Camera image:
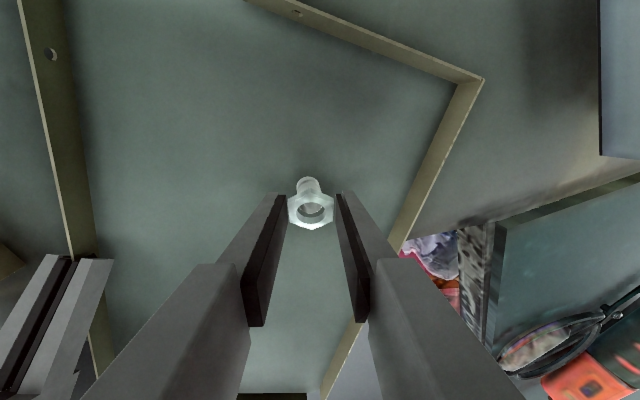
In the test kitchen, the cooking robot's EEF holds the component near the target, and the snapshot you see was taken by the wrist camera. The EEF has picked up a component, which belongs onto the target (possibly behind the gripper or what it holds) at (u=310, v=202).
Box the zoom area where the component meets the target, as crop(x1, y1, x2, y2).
crop(270, 170, 370, 270)
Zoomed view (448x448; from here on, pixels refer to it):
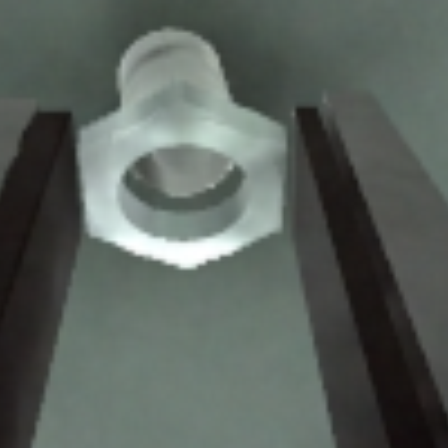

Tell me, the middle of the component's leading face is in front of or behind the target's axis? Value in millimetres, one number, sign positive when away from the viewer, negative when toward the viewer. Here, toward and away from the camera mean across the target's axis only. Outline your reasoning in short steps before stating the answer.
Leading end at (183, 167), target at (182, 145)
Gap along the axis ≈ 3.2 mm
Pushed straight on, it lands at (181, 151)
Its miss has a component of 6.0 px away from the viewer
Scale that way ≈ 9.9 px/mm
Offset = 6.0 / 9.9 = 0.6 mm
Answer: 0.6

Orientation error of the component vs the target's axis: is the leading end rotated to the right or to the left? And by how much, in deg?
Right, 6 degrees

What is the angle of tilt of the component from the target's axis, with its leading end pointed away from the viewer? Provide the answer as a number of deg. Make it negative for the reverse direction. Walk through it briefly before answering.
If it were straight, the component would be seen about 27° from end-on
It's seen about 42° from end-on
Its tail end leans 42 - 27 = 15° away from the viewer, so its leading end points toward the viewer
Answer: -15

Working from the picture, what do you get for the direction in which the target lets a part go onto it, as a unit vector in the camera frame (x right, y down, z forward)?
[-0.11, -0.41, 0.91]

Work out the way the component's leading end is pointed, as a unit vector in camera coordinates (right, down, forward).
[-0.04, -0.64, 0.77]

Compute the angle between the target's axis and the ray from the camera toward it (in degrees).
25 degrees
